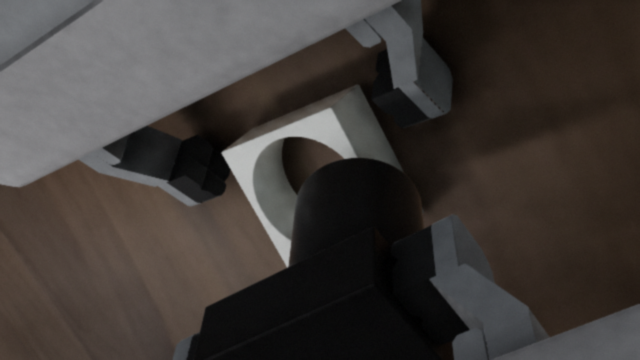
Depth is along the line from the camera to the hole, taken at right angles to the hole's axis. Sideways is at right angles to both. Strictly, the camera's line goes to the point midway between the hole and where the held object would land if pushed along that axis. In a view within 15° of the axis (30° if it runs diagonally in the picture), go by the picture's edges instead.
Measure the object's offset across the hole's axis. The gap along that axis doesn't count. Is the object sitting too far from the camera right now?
No
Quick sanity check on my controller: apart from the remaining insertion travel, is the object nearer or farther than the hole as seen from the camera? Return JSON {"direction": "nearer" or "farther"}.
{"direction": "nearer"}
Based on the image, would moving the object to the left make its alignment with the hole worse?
No
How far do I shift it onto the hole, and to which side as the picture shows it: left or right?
13.5 mm to the left
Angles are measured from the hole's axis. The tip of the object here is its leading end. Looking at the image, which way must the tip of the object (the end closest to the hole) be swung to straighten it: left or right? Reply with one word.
right
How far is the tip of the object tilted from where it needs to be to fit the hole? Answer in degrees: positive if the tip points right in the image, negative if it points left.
-23.3°
